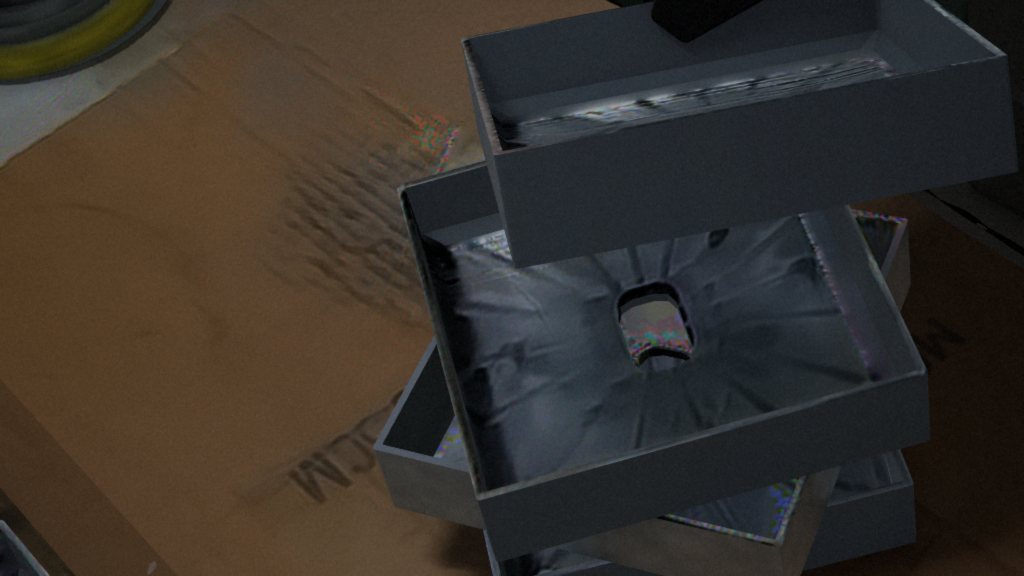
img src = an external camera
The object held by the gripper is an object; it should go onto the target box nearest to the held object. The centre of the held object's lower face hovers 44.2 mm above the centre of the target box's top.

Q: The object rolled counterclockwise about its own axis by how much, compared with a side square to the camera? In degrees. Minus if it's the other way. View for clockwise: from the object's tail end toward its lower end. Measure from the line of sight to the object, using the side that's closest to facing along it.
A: 8

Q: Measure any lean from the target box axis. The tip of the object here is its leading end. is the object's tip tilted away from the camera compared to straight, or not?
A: no

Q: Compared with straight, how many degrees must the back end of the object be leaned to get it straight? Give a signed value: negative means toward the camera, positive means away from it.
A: -27°

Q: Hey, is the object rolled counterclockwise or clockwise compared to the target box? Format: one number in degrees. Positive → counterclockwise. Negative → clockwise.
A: -2

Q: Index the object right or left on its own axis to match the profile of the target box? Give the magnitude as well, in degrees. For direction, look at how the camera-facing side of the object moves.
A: Right, 2°

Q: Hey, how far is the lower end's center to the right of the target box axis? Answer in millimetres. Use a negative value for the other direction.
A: 27.9

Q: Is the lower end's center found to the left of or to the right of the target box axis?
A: Right

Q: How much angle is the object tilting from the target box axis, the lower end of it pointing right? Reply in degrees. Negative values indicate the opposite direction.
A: 0

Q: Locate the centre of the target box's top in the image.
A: (644, 273)

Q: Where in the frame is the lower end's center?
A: (721, 152)

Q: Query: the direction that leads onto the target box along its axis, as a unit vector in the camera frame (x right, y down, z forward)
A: [0.17, 0.66, 0.73]

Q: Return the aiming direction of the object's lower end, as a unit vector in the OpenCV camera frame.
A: [0.18, 0.92, 0.35]

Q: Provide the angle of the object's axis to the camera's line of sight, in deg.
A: 72°

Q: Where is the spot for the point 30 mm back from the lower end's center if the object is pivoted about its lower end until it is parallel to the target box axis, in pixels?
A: (711, 74)

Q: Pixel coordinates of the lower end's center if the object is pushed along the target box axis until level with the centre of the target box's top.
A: (735, 256)
